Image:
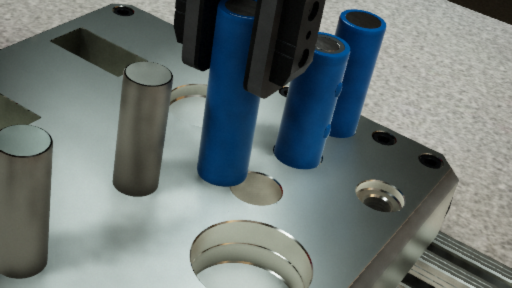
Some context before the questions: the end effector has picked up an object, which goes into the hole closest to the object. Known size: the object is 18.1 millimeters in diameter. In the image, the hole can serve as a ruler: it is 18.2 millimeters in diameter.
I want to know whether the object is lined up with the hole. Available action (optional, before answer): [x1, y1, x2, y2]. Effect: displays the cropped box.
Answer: [100, 0, 370, 270]
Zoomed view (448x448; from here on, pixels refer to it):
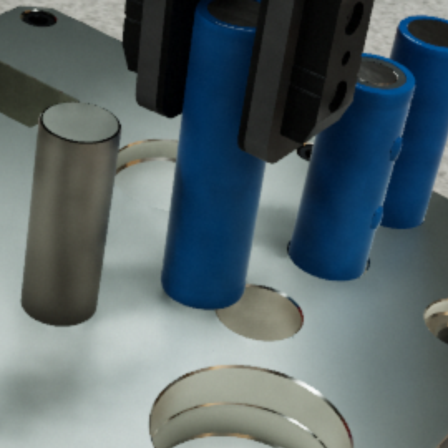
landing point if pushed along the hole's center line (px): [200, 294]
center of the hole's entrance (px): [259, 312]
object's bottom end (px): [202, 286]
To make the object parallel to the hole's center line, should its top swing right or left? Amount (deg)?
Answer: 2.4° right
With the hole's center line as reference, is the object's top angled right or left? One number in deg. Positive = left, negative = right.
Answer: 2.4
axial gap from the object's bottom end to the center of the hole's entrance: 2 mm
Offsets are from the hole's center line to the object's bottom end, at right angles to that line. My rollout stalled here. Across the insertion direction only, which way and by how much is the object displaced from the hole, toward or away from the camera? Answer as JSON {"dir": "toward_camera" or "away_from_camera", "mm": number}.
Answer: {"dir": "away_from_camera", "mm": 2}
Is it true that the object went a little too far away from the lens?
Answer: Yes
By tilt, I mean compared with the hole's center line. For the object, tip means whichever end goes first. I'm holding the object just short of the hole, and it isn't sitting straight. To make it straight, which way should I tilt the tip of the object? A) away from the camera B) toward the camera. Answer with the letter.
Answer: A
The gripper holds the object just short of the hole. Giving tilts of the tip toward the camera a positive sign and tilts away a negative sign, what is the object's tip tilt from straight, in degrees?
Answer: +2.6°
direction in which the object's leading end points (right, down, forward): [-0.14, 0.84, 0.53]
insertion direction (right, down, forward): [-0.18, 0.81, 0.56]
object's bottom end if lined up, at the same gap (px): [260, 305]
